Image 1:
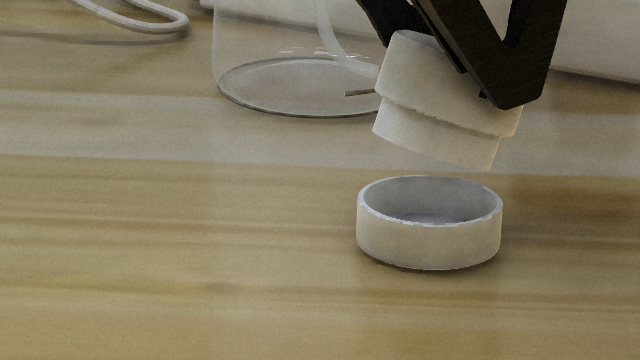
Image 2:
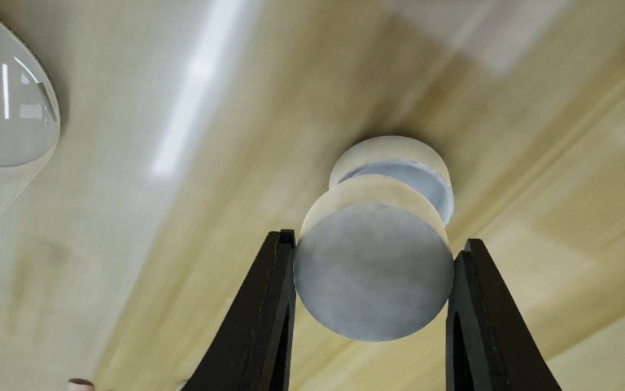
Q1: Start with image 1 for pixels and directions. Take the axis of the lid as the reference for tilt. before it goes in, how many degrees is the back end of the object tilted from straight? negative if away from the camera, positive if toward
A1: -13°

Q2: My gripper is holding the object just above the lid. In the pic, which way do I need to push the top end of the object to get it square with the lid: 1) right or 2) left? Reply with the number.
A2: 2

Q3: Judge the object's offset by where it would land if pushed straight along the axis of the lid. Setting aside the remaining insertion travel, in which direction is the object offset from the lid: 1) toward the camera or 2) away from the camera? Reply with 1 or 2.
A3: 2
